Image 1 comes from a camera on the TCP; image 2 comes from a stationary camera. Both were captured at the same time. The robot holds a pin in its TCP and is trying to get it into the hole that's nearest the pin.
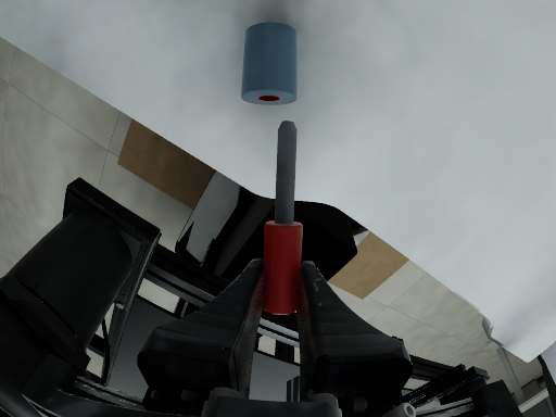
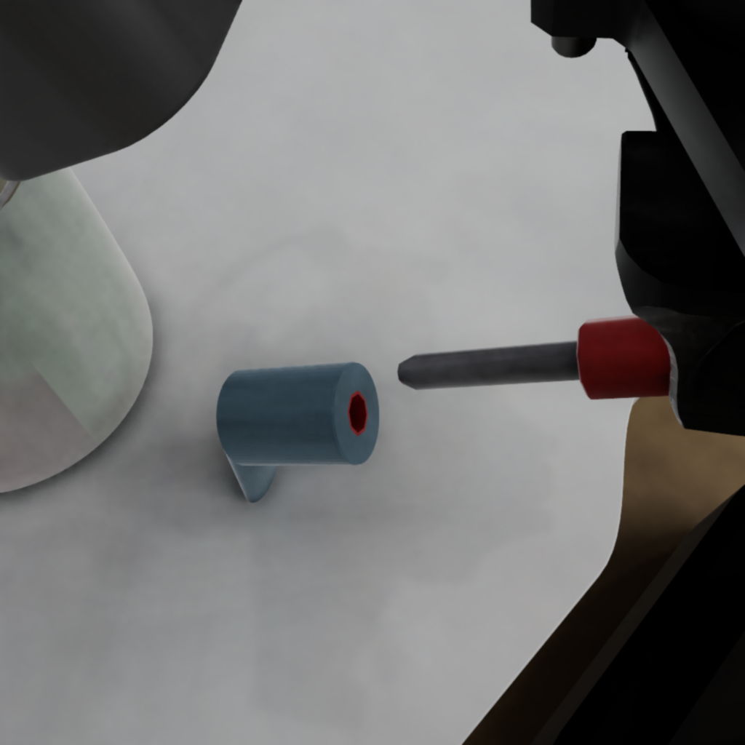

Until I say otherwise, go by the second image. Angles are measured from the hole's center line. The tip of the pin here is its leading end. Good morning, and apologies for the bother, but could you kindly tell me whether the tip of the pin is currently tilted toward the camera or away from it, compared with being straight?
Away
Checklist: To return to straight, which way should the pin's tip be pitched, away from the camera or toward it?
The tip should be pitched 3° toward the camera.
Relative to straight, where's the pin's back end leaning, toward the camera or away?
It's leaning toward the camera.
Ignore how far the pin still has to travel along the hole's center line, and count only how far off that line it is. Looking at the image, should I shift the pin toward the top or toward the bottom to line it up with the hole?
Shift it toward the bottom of the image.
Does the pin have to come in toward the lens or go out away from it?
in
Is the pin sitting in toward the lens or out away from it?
out
